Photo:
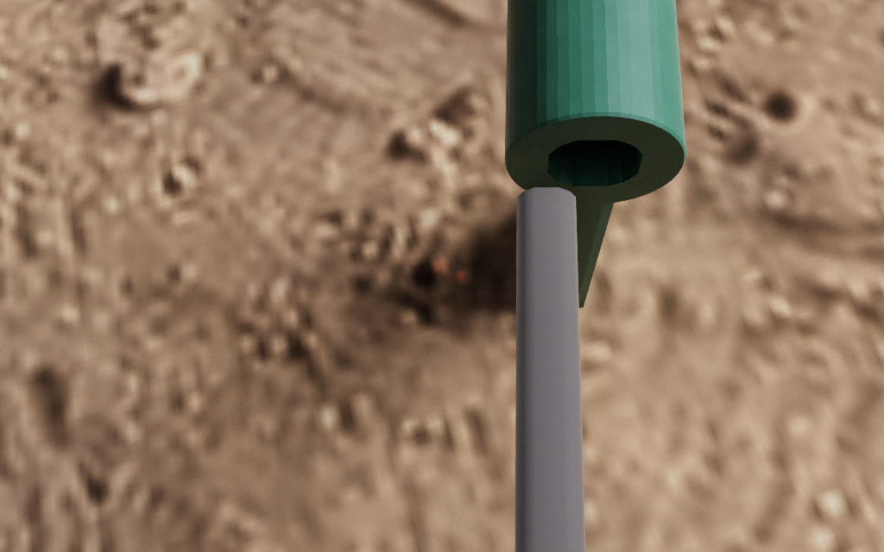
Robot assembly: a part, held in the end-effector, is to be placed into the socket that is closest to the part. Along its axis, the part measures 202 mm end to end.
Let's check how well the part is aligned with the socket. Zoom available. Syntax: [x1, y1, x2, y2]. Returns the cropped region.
[350, 90, 680, 420]
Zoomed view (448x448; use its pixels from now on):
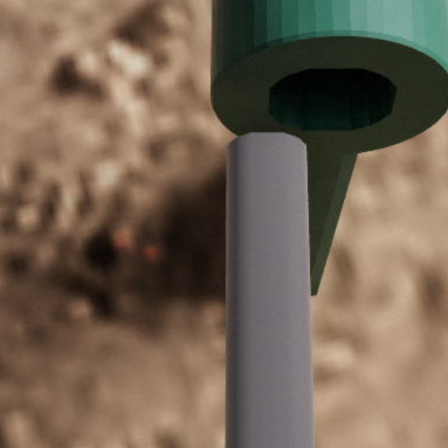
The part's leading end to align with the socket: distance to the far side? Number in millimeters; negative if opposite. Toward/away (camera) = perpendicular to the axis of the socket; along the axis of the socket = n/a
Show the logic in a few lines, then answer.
Leading end at x=265, y=153, socket at x=331, y=101
Gap along the axis ≈ 7.7 mm
Pushed straight in, it lands at x=265, y=96
Its miss has a component of 6.3 px to the near side
Scale that way ≈ 4.16 px/mm
Offset = 6.3 / 4.16 = 1.5 mm
Answer: 1.5
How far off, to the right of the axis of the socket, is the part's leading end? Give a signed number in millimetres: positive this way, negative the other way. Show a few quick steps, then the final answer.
Leading end at x=265, y=153, socket at x=331, y=101
Gap along the axis ≈ 7.7 mm
Pushed straight in, it lands at x=265, y=96
Its miss has a component of 65.5 px left
Scale that way ≈ 8.35 px/mm
Offset = 65.5 / 8.35 = 7.8 mm
Answer: -7.8
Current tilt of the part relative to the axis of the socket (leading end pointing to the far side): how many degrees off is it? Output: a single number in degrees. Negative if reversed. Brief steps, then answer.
If it were straight, the part would be seen about 62° from end-on
It's seen about 59° from end-on
Its tail end leans 62 - 59 = 3° to the near side, so its leading end points to the far side
Answer: 3
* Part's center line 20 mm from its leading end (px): x=267, y=307
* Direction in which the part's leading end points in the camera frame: [0.04, -0.89, 0.45]
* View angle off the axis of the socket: 60°
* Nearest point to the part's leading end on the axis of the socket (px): x=332, y=157
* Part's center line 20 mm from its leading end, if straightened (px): x=266, y=312
